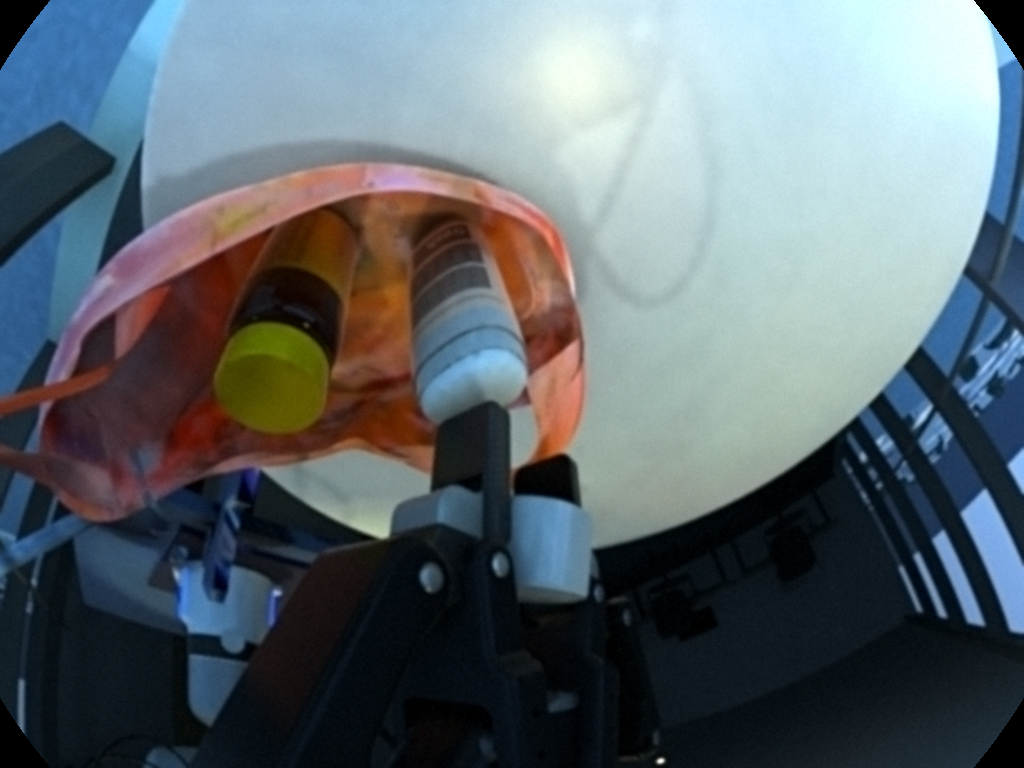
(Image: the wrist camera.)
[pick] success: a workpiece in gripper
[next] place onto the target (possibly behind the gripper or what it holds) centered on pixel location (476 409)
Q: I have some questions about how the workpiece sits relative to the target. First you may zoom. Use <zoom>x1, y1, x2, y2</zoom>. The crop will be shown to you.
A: <zoom>380, 390, 650, 660</zoom>
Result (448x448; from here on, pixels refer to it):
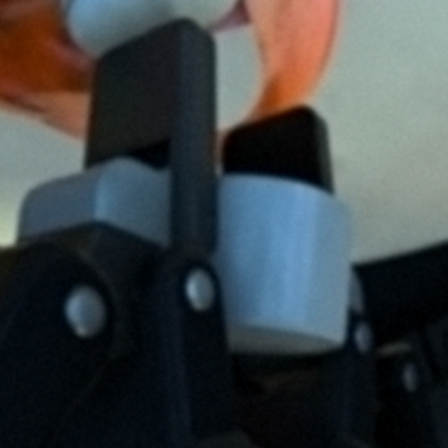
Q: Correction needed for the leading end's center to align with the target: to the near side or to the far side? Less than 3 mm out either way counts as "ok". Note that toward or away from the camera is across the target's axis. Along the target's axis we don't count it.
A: ok
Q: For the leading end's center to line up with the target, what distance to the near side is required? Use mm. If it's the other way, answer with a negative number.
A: -1.3
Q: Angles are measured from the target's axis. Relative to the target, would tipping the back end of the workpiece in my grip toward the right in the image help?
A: Yes
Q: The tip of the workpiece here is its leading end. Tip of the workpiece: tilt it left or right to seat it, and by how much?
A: Left by 19°
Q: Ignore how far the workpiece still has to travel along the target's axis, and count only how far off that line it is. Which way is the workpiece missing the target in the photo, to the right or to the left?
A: It's missing it to the right.
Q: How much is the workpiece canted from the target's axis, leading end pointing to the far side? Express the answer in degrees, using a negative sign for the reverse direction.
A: -6
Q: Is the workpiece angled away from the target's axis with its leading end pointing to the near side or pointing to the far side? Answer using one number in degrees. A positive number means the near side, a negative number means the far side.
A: 6
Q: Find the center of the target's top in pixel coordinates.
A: (160, 33)
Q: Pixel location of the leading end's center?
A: (219, 213)
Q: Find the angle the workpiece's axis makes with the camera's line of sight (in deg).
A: 73 degrees
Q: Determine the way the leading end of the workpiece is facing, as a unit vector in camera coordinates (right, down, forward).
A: [0.13, -0.80, 0.58]
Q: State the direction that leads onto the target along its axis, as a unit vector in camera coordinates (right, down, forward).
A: [-0.20, -0.72, 0.66]
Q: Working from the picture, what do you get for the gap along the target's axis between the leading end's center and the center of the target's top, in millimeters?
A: 40.7 mm
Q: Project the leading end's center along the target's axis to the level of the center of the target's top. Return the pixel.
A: (177, 25)
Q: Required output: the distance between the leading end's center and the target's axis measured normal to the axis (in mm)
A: 3.8 mm
